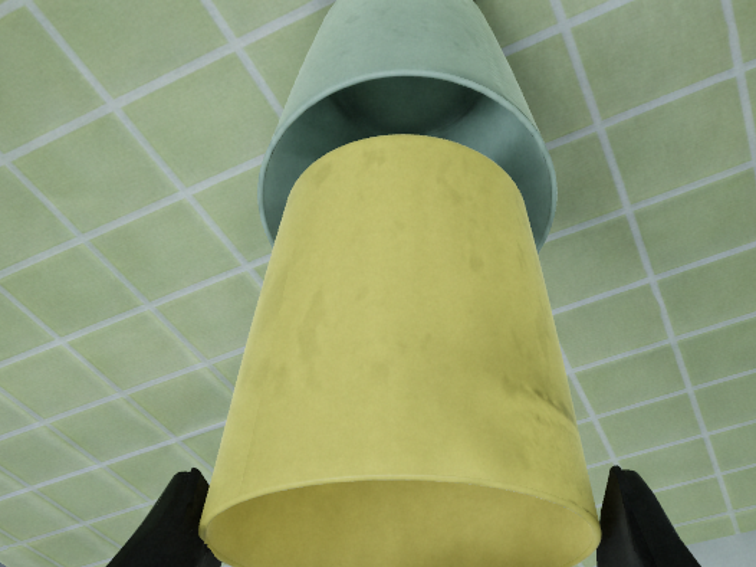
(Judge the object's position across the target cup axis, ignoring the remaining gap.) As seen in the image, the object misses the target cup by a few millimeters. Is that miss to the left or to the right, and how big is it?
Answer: To the left, 0.7 mm
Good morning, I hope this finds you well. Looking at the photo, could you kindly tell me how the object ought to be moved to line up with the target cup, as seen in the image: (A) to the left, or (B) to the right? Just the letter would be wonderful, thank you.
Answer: B
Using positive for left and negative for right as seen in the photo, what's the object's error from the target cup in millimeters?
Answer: +0.7 mm
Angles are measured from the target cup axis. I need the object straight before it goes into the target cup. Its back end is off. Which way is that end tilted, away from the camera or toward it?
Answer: Away from the camera.
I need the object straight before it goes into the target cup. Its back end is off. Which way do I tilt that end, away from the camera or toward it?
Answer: Toward the camera.
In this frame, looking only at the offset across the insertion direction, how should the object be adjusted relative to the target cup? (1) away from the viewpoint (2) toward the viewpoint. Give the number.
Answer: 1
